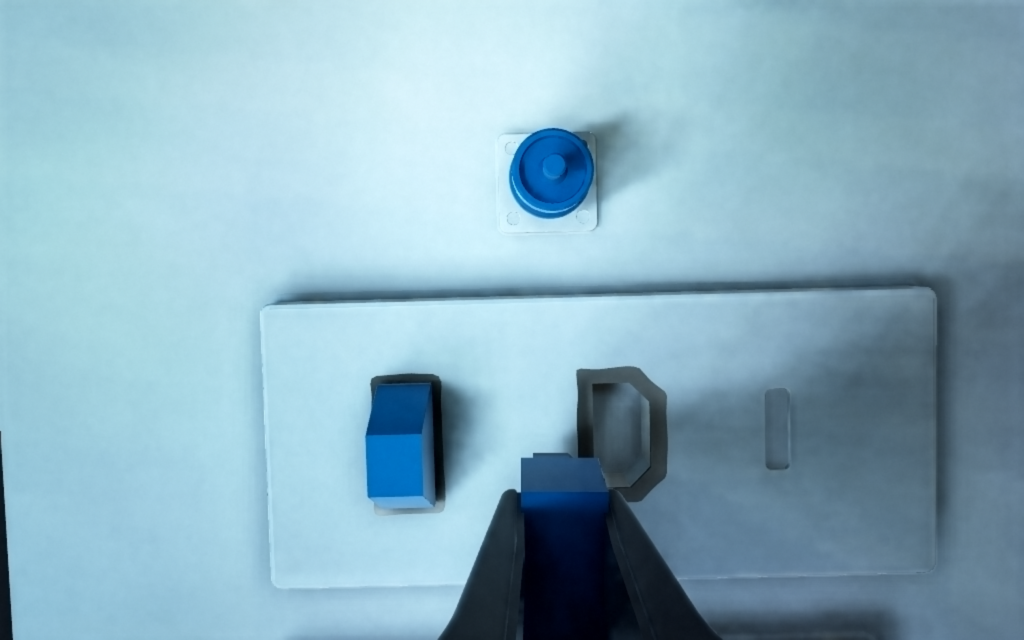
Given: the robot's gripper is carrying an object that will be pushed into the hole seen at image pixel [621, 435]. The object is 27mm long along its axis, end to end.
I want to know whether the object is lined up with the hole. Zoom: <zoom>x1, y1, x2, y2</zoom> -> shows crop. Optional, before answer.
<zoom>350, 250, 740, 640</zoom>
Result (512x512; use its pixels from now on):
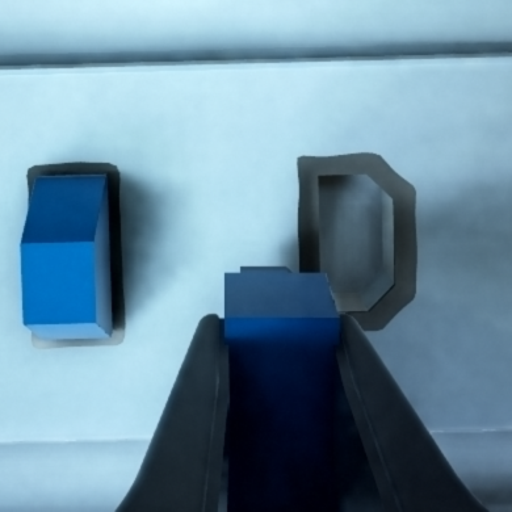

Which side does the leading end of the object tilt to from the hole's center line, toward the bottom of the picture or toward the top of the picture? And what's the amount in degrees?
4.0° up

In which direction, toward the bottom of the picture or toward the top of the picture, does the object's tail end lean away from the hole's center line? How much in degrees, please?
4.0° down

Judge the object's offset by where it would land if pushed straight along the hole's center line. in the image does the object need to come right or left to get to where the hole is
right

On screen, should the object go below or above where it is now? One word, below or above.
above

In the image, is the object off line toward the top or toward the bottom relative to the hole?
Toward the bottom

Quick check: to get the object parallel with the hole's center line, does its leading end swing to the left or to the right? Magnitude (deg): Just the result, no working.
0.6° left
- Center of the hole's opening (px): (357, 244)
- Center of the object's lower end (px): (271, 330)
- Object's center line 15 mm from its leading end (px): (276, 374)
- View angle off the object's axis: 19.0°
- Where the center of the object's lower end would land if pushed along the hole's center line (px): (267, 313)
